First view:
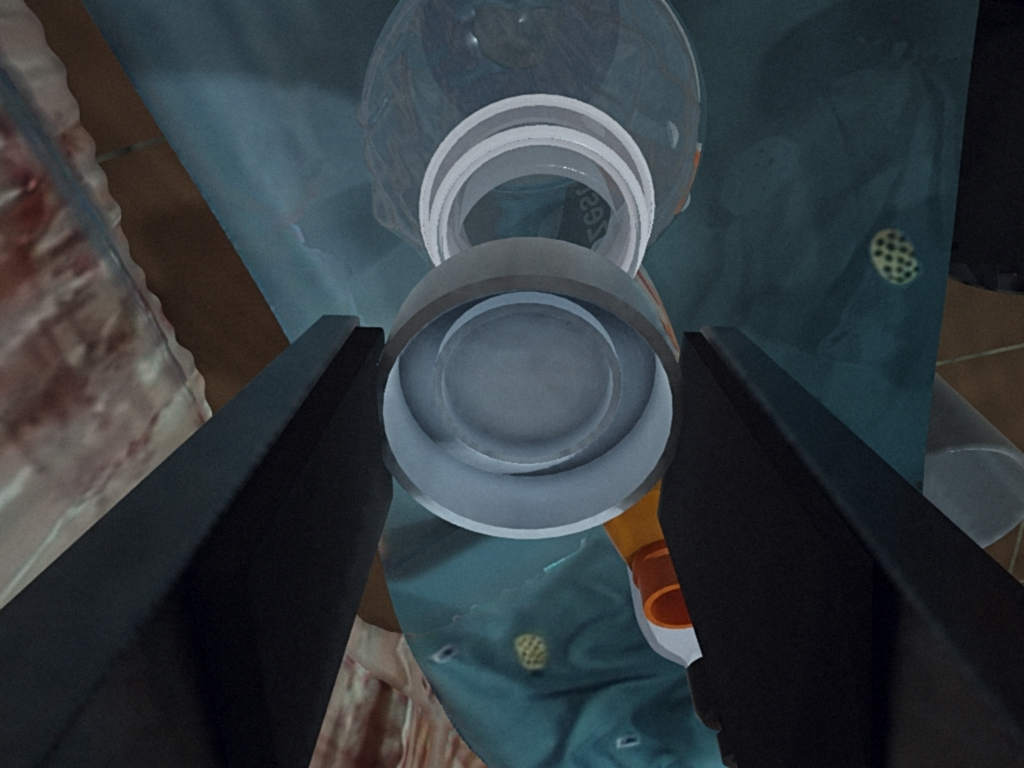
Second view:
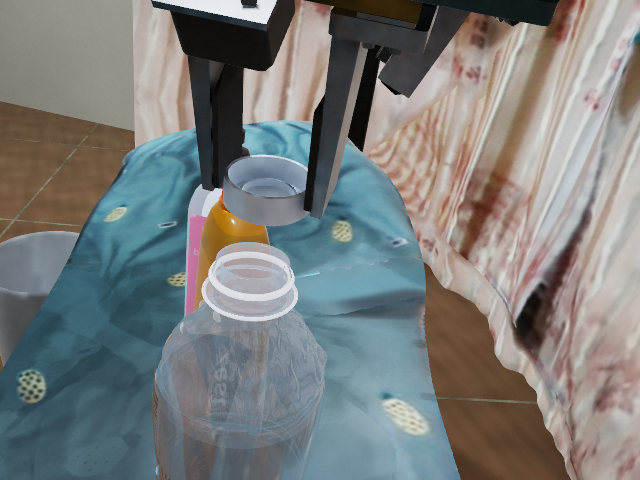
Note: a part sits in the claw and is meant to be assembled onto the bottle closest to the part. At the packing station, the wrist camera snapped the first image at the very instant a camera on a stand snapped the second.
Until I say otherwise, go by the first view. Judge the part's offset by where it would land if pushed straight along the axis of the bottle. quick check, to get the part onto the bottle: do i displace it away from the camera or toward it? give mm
toward the camera, 2.5 mm

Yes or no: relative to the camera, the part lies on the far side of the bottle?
Yes

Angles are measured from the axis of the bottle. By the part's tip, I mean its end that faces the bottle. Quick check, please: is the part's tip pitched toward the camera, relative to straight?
No

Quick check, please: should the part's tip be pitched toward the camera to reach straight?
Yes

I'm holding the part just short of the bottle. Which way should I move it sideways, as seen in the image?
Right.
